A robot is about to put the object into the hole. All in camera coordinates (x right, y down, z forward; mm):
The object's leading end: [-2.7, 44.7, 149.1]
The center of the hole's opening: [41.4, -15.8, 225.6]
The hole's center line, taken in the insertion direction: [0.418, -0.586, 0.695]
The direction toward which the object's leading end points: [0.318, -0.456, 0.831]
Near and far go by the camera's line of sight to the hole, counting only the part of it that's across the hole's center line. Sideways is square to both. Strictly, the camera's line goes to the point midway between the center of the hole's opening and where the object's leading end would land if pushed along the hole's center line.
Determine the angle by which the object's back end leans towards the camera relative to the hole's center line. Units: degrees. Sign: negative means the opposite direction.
12.0
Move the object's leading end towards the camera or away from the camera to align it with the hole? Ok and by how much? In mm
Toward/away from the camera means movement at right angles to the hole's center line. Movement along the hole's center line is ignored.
3 mm away
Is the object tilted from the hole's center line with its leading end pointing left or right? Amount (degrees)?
2.5 degrees left
